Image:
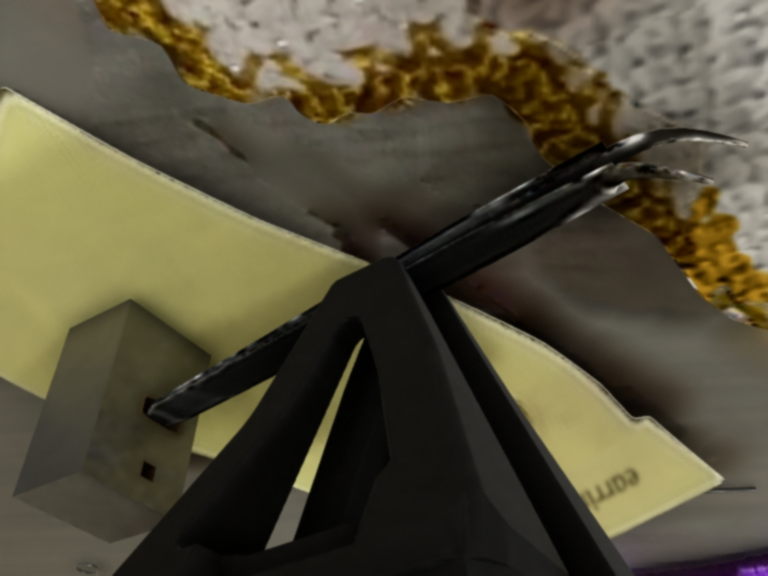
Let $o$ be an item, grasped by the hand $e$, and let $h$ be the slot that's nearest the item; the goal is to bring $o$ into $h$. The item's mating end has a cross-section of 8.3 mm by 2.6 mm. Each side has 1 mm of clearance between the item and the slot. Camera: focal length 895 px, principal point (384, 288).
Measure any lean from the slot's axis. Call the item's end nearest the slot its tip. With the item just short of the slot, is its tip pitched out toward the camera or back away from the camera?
Out toward the camera
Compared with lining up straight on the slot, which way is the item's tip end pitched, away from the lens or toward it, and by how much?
Toward the lens, 6°
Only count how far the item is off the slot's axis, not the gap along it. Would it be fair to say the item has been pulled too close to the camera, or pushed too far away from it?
pulled
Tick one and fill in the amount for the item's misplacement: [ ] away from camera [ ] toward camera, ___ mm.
Toward camera, 4.5 mm
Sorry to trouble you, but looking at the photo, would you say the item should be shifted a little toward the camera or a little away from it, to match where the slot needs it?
away
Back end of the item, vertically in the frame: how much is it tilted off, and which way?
6°, up
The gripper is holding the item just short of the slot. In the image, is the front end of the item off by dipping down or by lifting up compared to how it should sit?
down
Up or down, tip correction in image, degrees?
Up 6°
